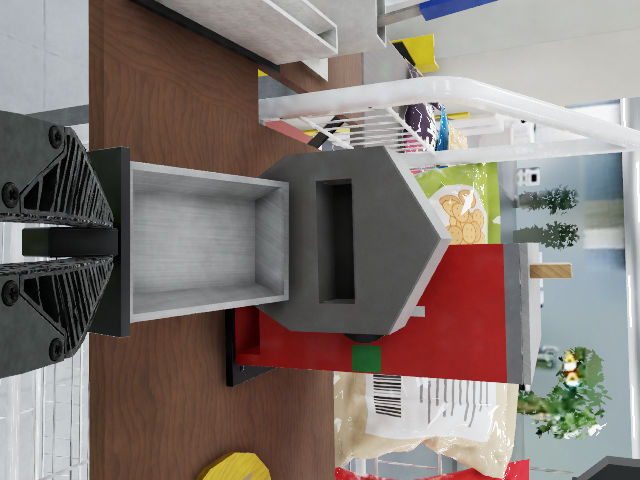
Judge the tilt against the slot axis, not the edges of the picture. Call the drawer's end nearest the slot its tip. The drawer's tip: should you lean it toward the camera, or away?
away
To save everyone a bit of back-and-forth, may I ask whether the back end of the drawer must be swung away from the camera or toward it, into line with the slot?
Toward
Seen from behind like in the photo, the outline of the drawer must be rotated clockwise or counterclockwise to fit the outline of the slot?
counterclockwise
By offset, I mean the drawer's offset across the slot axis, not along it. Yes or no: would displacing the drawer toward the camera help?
Yes
